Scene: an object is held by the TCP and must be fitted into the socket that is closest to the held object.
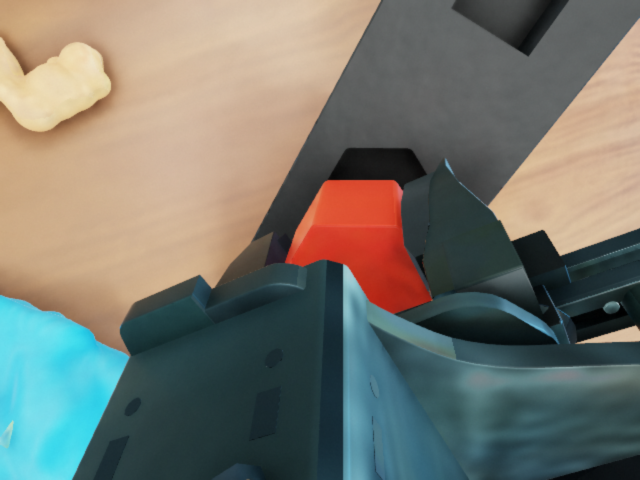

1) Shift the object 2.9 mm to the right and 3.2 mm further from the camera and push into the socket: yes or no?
No. That move goes the wrong way. Tilt the object's back end 3.7 deg to the left, pivoting on its leading end. Move the object 2.9 mm to the right and 3.2 mm nearer to the camera. Then guide it straight in.

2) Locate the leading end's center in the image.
(361, 233)

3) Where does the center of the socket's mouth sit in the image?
(378, 199)

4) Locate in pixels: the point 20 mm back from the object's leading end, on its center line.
(358, 272)

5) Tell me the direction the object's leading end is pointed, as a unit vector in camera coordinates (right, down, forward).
[0.11, -0.46, 0.88]

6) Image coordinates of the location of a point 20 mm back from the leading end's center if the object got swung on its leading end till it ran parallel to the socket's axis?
(352, 271)

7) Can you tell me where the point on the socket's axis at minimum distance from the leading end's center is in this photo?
(374, 224)

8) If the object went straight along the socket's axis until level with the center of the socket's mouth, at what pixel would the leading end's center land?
(367, 207)
